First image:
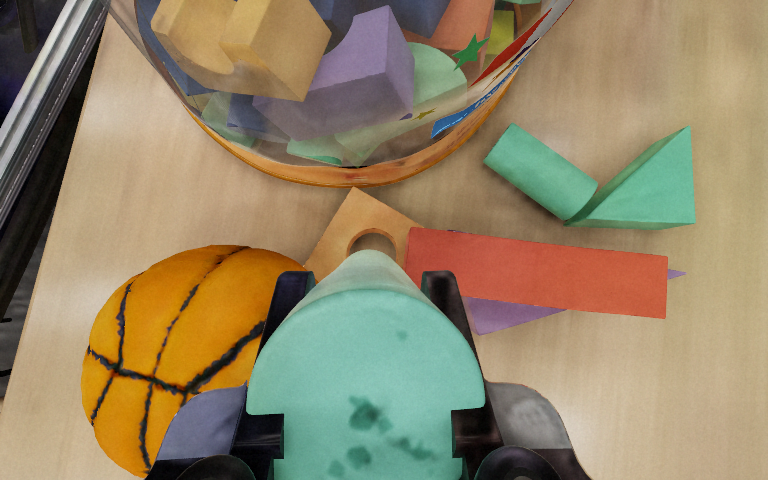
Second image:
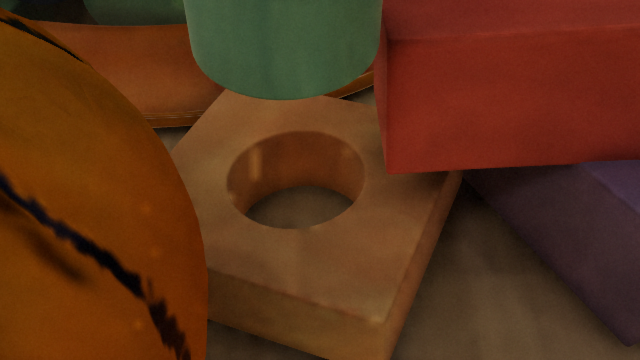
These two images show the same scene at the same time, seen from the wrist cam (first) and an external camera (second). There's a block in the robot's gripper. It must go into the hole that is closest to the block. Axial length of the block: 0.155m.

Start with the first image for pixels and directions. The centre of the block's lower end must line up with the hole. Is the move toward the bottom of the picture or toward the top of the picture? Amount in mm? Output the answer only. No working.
Up, 18.9 mm
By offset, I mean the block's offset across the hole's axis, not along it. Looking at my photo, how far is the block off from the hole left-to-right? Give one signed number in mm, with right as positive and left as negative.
-0.7 mm
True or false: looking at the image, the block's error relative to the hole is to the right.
False
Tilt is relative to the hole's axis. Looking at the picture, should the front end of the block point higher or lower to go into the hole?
lower
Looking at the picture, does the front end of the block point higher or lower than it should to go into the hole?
higher
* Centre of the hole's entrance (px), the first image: (372, 255)
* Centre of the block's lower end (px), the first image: (369, 281)
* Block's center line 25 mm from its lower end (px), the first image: (368, 287)
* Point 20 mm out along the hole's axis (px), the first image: (371, 253)
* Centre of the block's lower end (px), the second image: (285, 41)
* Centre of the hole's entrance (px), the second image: (297, 176)
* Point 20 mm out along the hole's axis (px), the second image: (291, 116)
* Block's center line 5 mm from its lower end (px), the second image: (284, 20)
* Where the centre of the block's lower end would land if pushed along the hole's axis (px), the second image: (303, 225)
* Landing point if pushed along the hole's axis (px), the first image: (371, 281)
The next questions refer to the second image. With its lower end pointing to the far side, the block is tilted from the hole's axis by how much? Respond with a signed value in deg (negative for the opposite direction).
7
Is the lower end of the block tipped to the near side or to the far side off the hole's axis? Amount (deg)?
Far side, 7°
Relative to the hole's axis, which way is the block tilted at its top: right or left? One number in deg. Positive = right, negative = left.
2
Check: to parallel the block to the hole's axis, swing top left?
Yes
